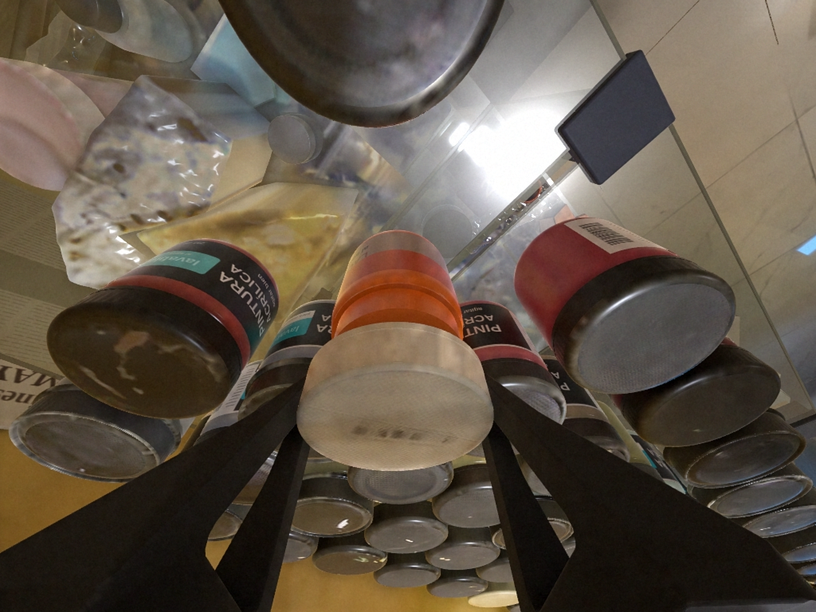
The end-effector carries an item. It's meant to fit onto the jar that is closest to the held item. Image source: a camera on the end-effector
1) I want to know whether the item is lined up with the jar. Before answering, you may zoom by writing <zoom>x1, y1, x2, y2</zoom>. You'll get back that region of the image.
<zoom>260, 250, 500, 490</zoom>
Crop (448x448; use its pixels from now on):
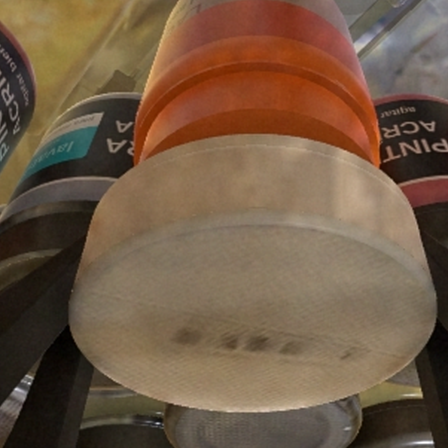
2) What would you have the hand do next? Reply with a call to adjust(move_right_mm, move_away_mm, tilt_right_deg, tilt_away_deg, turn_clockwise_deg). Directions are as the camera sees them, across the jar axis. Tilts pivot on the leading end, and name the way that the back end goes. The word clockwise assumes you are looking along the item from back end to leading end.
adjust(0.6, 0.1, 0, -5, 0)
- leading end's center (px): (255, 254)
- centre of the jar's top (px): (257, 212)
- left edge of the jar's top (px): (130, 213)
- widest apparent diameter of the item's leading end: 327 px
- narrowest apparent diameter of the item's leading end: 202 px
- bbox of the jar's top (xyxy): [130, 108, 383, 292]
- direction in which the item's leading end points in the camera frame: [-0.03, -0.62, 0.78]
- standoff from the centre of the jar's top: 11.7 mm
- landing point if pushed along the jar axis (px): (255, 212)
